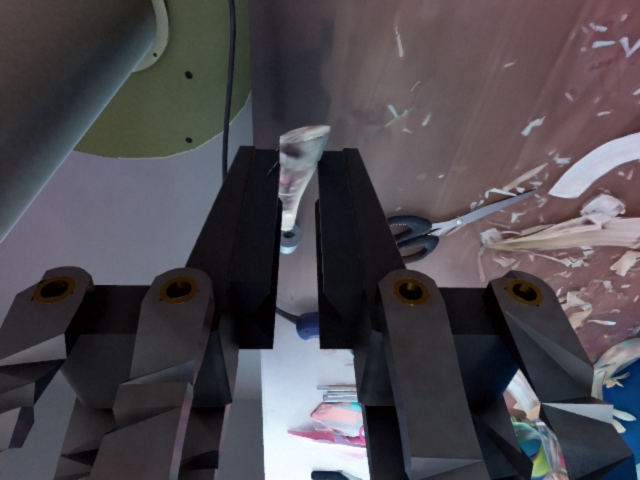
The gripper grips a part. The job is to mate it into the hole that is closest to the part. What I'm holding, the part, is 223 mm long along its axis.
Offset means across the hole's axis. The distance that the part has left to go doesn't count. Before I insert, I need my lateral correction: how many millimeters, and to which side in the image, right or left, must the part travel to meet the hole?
2.2 mm, right

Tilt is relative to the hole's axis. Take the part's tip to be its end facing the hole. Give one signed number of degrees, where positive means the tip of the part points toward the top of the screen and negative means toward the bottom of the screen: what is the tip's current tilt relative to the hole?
4.1

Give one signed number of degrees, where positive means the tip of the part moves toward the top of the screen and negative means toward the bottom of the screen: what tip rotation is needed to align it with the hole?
-4.1

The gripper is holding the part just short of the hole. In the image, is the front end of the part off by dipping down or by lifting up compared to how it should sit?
up

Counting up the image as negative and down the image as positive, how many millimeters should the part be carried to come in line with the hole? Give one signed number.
+2.8 mm
